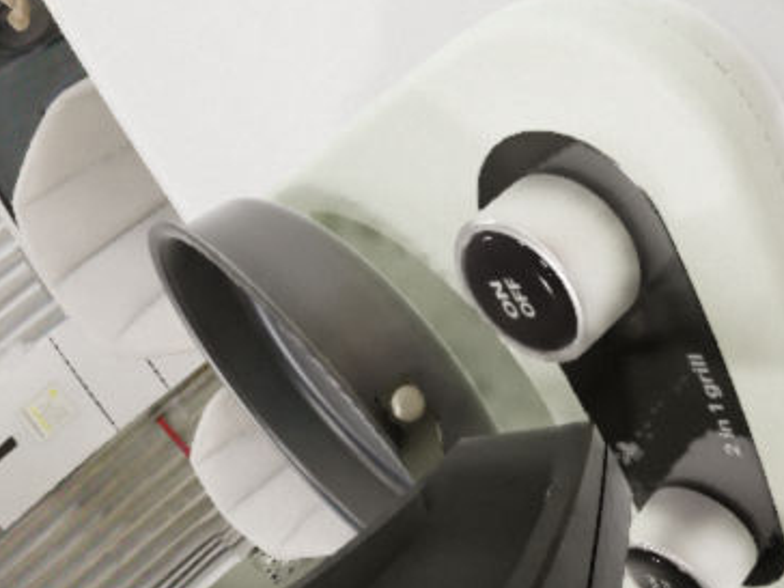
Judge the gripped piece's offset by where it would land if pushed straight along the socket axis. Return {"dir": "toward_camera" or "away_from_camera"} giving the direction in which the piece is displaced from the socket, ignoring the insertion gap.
{"dir": "toward_camera"}

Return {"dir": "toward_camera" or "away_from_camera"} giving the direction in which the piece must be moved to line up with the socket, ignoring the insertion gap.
{"dir": "away_from_camera"}

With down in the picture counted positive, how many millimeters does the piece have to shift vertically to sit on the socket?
15.6 mm

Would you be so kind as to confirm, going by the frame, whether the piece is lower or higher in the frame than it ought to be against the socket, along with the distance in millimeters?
Higher, 15.6 mm
